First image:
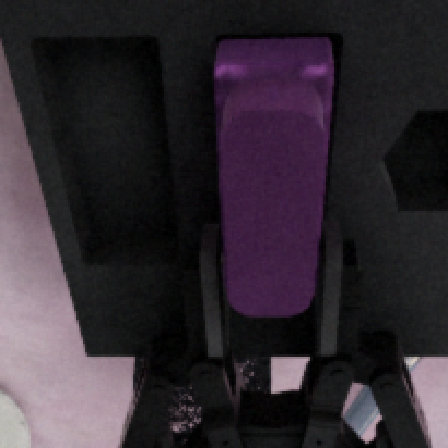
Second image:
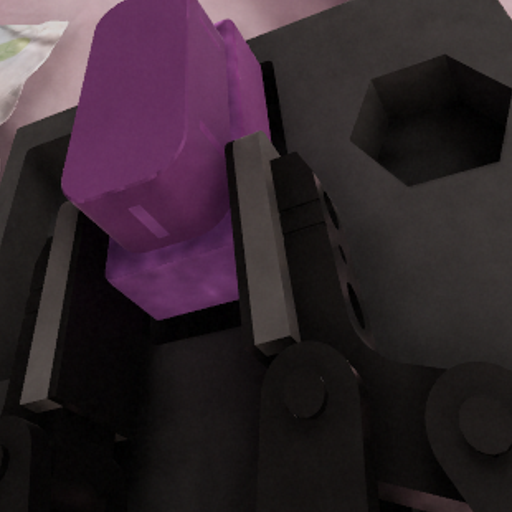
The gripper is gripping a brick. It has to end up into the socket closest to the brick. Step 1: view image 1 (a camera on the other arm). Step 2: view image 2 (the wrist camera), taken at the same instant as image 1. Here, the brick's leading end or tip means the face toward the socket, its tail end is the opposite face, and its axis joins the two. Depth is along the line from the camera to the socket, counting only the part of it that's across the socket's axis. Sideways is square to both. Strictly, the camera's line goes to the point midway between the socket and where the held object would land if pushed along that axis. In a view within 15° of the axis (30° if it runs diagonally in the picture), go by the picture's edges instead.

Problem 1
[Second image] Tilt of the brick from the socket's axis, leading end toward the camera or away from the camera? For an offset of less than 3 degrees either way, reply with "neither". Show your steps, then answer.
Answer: If it were straight, the brick would be seen about 43° from end-on
It's seen about 44° from end-on
Its tail end leans 44 - 43 = 1° away from the camera, so its leading end points toward the camera
So: neither

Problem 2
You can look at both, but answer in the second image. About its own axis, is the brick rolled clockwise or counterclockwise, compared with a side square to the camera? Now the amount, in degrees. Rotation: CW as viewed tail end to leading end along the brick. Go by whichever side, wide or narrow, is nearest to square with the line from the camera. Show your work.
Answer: Across its leading end, its midline runs from (160, 191) to (273, 152)
Square to the camera, that would run from (165, 215) to (262, 131)
So it's rolled about 29° clockwise
So: clockwise, 29 degrees

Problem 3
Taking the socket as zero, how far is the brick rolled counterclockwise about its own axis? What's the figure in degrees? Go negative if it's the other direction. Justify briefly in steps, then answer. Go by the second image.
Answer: Across its leading end, its midline runs from (160, 191) to (273, 152)
Matched to the socket, that would run from (160, 190) to (273, 153)
So it's rolled about 1° counterclockwise
So: 1

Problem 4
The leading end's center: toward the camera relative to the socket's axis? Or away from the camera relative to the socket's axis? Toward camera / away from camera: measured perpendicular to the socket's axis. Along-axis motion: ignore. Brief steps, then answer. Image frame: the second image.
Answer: The second image: leading end at (214, 172), socket at (220, 180)
The first image: leading end at (272, 162), socket at (274, 165)
Let g be the gap along the axis, d the offset away from the second image's camera, and s the offset to the right in the second image
s ≈ 0.2 mm
In the second image it looks 2.2 mm out along the axis: 0.67 g + 0.75 d = 2.2
In the first image it looks -0.7 mm out along the axis: 0.44 g - 0.79 d - 0.42 s = -0.7
Solving: g = 1.5 mm, d = 1.6 mm
So: away

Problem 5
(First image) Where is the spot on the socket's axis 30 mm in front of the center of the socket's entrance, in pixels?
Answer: (274, 219)

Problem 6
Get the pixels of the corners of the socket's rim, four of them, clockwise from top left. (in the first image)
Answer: (212, 34), (344, 32), (321, 264), (222, 264)

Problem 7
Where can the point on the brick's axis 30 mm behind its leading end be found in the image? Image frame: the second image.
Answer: (149, 92)

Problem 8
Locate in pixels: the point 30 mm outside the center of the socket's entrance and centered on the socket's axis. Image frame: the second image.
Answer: (156, 103)

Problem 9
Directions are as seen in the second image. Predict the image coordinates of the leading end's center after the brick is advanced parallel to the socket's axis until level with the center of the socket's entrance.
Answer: (217, 175)

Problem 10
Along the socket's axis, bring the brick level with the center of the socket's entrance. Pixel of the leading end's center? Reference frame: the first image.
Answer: (272, 160)
